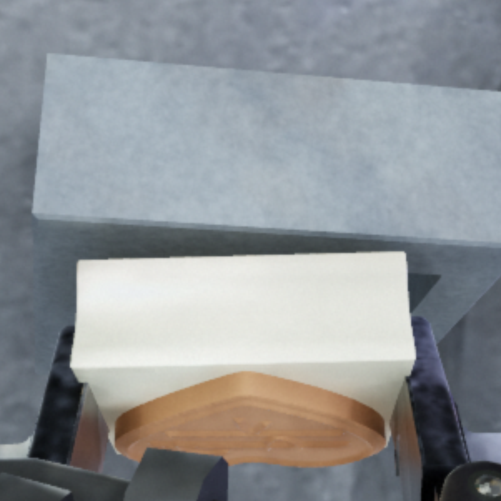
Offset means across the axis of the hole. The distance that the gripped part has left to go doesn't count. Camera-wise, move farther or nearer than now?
Farther
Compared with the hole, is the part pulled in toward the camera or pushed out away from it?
Pulled in
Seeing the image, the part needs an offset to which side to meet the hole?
The right
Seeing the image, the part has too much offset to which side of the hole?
The left
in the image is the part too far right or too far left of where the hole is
too far left
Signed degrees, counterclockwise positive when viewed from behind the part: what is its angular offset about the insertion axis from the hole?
+11.2
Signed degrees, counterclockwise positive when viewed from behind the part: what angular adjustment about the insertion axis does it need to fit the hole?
-11.2
